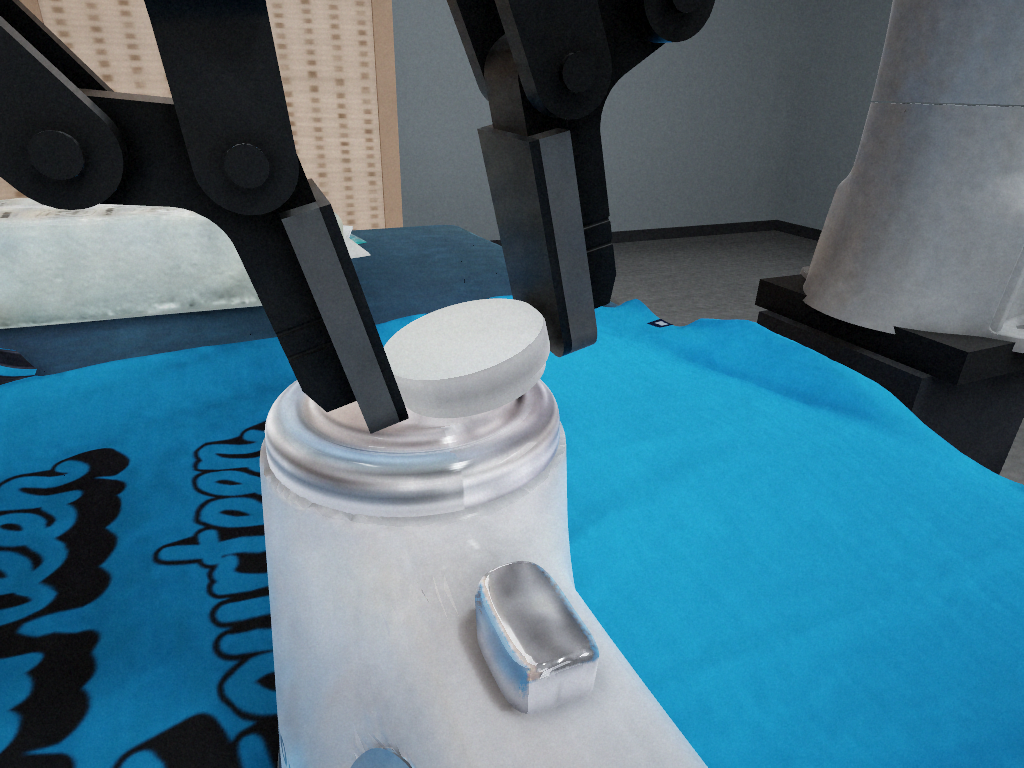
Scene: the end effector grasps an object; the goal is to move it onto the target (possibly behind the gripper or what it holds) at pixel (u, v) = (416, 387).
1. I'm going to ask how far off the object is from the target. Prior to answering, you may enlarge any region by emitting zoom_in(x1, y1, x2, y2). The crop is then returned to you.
zoom_in(120, 0, 740, 620)
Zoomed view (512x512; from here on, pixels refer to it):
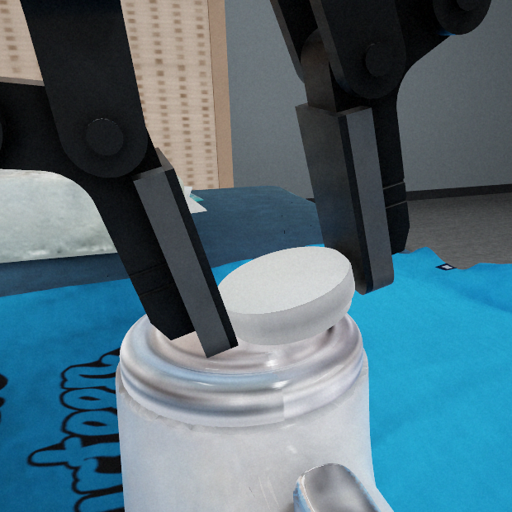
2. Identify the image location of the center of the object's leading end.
(291, 309)
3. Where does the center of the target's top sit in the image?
(244, 319)
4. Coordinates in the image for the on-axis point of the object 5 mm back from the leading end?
(285, 290)
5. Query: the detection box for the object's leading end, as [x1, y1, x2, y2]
[231, 279, 351, 345]
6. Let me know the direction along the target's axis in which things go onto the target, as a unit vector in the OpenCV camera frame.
[-0.02, 0.90, 0.42]
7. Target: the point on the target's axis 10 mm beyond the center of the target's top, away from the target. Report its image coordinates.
(242, 279)
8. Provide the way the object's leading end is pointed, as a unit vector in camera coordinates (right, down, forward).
[0.21, 0.84, 0.50]
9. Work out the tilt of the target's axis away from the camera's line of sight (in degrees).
65°
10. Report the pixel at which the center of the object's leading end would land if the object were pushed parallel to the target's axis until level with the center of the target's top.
(291, 328)
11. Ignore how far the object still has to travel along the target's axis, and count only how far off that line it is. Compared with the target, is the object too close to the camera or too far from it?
Too close
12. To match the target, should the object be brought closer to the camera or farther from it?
Farther
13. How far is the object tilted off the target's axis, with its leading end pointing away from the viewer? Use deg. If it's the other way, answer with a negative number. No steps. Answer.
4
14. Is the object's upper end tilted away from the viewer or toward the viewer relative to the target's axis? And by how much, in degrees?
Toward, 4°
